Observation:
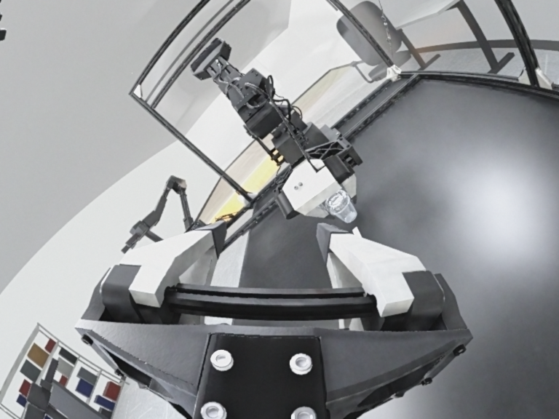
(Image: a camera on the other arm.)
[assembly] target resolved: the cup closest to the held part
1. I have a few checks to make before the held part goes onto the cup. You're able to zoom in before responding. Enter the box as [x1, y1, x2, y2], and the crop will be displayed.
[290, 130, 390, 230]
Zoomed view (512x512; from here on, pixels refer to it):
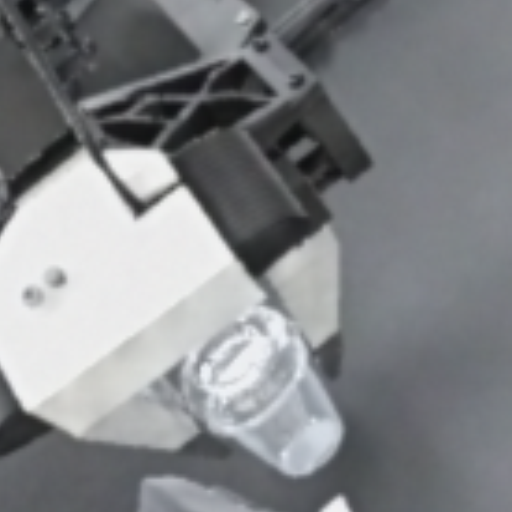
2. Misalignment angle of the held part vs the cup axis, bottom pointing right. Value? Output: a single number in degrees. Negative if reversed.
-3.1
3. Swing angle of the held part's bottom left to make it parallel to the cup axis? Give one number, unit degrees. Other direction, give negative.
-3.1
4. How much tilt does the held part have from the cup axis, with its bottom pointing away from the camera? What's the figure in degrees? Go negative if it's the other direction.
6.5
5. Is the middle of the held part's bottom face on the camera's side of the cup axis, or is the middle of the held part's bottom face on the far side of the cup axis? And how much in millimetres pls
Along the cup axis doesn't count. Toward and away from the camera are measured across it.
Unclear from this view: probably between 2.0 mm to the far side and 13.0 mm to the far side. I'd look again from closer, or from another side.
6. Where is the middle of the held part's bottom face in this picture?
(242, 368)
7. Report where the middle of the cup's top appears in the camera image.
(254, 382)
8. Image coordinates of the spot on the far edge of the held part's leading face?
(217, 340)
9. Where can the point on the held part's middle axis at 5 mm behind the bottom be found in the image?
(235, 359)
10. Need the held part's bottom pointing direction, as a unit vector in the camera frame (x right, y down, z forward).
[0.65, 0.61, 0.45]
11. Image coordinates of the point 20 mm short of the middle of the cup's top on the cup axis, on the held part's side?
(218, 344)
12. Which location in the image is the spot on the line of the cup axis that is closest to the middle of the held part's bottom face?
(246, 374)
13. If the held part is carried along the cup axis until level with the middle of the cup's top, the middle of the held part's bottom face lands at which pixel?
(250, 376)
